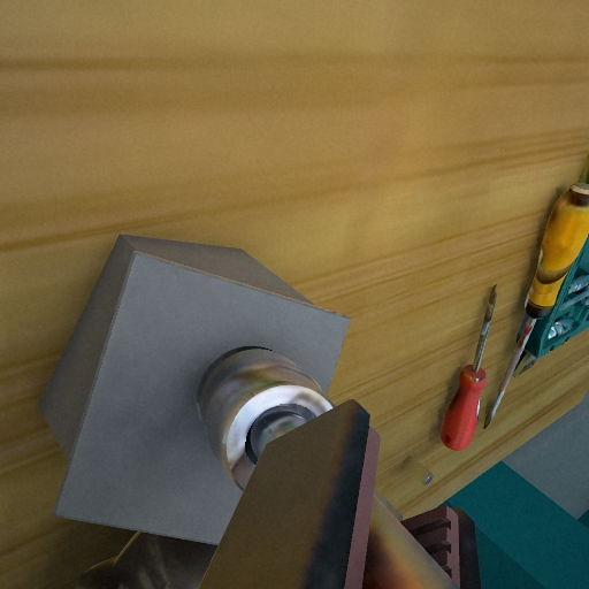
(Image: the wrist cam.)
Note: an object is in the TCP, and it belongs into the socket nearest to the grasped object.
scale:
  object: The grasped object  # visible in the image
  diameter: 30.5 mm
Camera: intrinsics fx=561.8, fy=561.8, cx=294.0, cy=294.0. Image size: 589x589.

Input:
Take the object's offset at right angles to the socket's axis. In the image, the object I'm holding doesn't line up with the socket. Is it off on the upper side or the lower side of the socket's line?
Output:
upper
